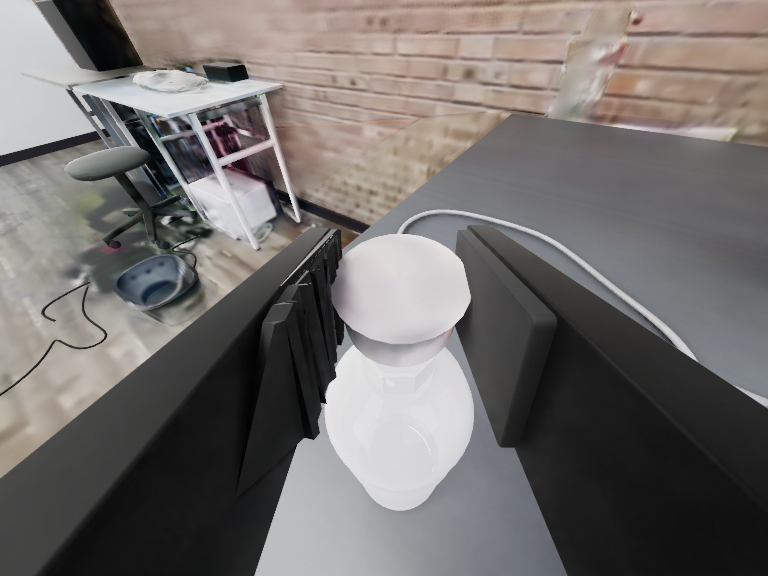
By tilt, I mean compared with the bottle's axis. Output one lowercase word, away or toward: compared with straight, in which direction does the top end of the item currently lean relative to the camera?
toward
